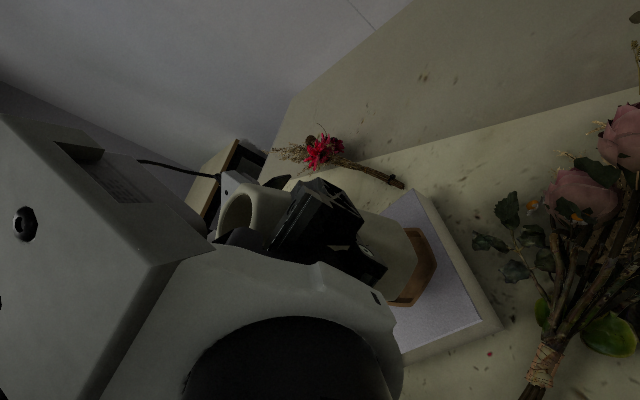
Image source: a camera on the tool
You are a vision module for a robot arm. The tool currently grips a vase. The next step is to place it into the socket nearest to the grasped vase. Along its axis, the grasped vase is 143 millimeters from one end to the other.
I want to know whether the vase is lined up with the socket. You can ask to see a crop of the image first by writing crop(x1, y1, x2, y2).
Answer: crop(220, 70, 530, 380)
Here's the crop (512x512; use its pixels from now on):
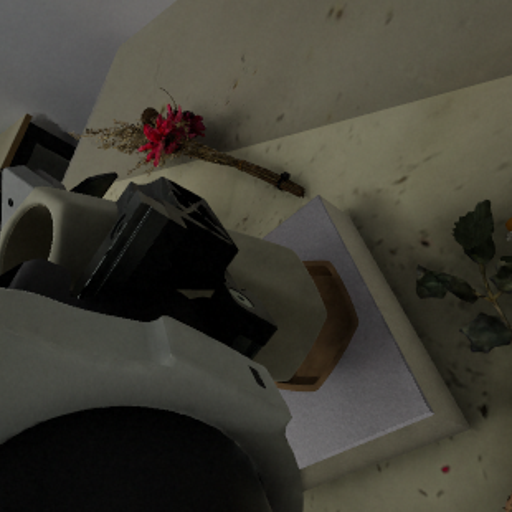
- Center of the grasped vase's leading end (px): [260, 311]
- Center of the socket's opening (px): [292, 321]
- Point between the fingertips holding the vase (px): [106, 255]
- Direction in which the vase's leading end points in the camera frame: [0.67, 0.29, 0.68]
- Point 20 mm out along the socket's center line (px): [270, 311]
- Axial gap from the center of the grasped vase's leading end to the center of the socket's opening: 35.9 mm
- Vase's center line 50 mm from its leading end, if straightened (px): [191, 280]
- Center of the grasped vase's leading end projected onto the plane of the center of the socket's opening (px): [301, 330]

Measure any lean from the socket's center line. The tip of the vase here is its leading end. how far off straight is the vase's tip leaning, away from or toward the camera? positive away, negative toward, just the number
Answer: +13.3°

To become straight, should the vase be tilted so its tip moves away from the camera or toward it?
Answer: It should be tilted so its tip moves toward the camera.

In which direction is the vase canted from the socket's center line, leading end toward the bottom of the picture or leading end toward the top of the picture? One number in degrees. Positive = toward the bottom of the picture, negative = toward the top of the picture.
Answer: -5.1

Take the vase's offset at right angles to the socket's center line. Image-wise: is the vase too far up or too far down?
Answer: Too far down

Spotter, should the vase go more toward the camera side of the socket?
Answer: No

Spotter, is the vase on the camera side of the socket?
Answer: Yes
